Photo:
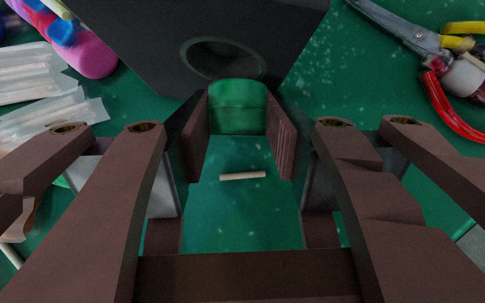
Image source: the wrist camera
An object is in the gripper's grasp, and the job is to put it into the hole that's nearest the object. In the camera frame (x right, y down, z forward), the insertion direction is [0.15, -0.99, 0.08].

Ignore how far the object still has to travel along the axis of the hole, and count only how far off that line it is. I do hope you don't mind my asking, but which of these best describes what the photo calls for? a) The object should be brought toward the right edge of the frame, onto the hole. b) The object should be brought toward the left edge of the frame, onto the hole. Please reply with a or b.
b
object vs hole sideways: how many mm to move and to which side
8.8 mm, left
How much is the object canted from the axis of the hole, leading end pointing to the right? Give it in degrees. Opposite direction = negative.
-8.2
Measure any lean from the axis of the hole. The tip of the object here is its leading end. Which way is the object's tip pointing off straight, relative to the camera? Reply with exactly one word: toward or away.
toward
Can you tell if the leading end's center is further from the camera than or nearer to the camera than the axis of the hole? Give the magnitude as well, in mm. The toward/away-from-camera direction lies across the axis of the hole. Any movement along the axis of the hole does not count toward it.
Further, 6.4 mm
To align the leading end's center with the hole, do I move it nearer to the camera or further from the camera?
Nearer
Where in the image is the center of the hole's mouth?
(224, 66)
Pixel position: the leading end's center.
(238, 86)
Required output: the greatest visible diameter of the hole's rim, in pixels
77 px
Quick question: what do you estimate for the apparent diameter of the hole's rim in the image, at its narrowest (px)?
38 px
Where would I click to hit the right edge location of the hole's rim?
(260, 73)
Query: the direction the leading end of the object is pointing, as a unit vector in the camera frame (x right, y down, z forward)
[0.02, -1.00, -0.07]
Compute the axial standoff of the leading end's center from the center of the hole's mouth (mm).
6.3 mm
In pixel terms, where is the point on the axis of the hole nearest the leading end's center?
(222, 77)
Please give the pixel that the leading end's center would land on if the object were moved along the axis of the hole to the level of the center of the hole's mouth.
(239, 75)
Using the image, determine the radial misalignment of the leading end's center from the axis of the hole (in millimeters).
10.9 mm
